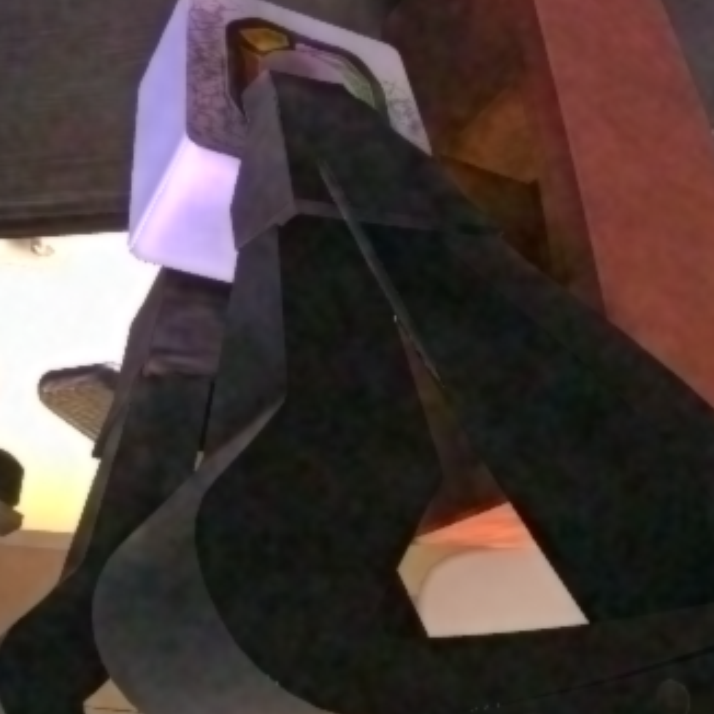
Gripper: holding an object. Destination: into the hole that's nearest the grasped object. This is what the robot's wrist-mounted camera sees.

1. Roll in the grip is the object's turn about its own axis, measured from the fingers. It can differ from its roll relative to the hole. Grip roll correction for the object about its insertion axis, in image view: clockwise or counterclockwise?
clockwise
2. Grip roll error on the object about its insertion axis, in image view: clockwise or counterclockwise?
counterclockwise
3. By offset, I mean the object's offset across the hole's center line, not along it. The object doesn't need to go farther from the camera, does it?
Yes, it does.
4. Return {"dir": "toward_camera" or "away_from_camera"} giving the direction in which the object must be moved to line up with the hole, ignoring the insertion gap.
{"dir": "away_from_camera"}
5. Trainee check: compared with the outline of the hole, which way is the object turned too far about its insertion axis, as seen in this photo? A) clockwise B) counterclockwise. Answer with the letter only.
B
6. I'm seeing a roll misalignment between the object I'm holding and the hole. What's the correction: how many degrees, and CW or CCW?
12.0° CW
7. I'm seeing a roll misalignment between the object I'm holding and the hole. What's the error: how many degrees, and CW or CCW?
12.0° CCW
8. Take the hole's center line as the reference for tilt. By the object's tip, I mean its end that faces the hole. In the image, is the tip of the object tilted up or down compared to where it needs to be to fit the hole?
up
